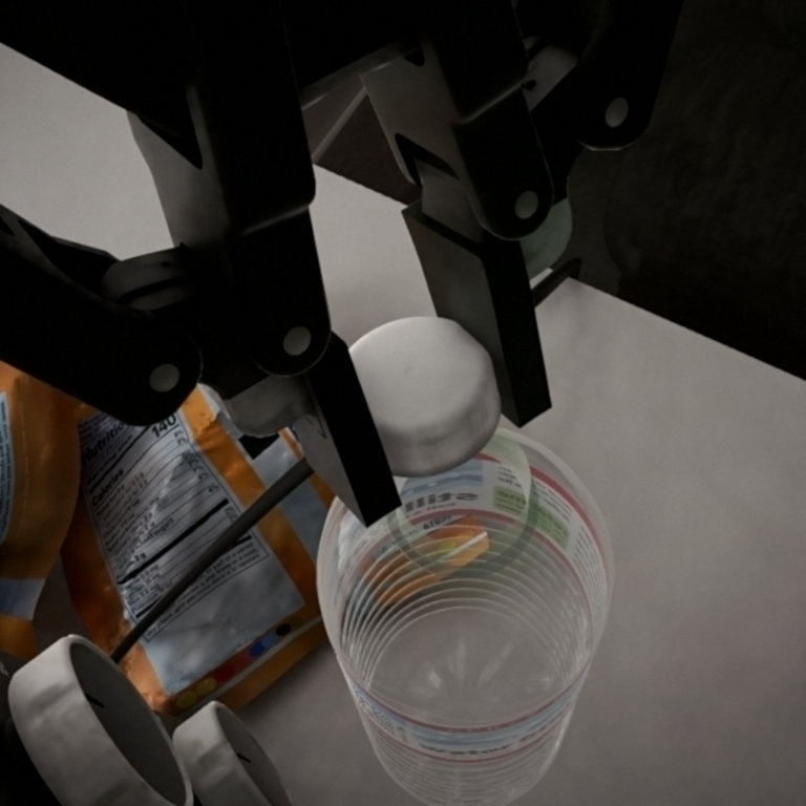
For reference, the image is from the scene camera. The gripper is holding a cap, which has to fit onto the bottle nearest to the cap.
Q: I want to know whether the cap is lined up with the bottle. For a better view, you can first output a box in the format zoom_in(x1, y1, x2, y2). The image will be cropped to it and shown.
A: zoom_in(180, 320, 570, 710)
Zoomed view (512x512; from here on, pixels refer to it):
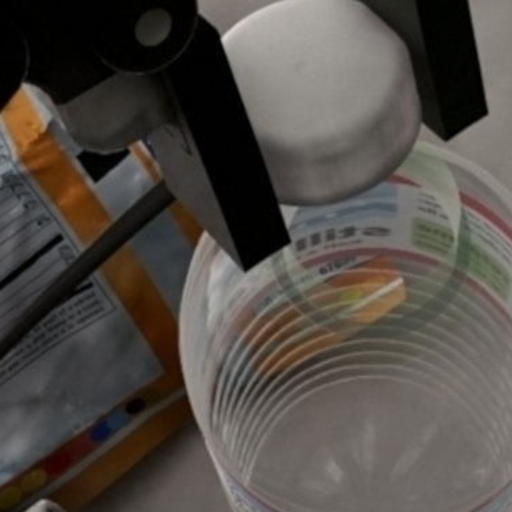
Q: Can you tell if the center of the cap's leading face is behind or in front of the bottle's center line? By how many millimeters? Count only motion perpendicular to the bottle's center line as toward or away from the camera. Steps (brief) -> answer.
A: Leading end at (318, 123), bottle at (369, 239)
Gap along the axis ≈ 17.0 mm
Pushed straight on, it lands at (323, 177)
Its miss has a component of 64.7 px away from the viewer
Scale that way ≈ 6.57 px/mm
Offset = 64.7 / 6.57 = 9.8 mm
=> Behind, 9.8 mm
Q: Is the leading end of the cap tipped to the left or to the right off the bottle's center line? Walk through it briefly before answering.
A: Leading end at (318, 123)
10 mm back along its center line: (304, 72)
If it were straight, that would be at (314, 86)
The difference has a component of 9.3 px to the left
At about 7.98 px/mm, that's 9.3 / 7.98 = 1.2 mm
Its top leans asin(1.2 / 10) = 7° that way, so its leading end points to the right
=> Right
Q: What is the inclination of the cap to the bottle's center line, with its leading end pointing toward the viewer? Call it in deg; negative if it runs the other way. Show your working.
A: Leading end at (318, 123)
10 mm back along its center line: (304, 72)
If it were straight, that would be at (314, 86)
The difference has a component of 16.1 px away from the viewer
At about 6.98 px/mm, that's 16.1 / 6.98 = 2.3 mm
Its top leans asin(2.3 / 10) = 13° that way, so its leading end points toward the viewer
=> +13
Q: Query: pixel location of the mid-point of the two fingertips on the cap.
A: (332, 158)
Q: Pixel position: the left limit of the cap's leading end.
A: (216, 138)
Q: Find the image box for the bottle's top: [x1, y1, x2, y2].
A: [269, 149, 471, 335]
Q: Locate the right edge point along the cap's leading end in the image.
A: (421, 107)
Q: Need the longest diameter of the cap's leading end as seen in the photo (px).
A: 208 px
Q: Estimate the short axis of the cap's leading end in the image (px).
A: 155 px
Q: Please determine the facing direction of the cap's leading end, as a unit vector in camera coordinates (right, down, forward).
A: [0.19, 0.64, 0.74]
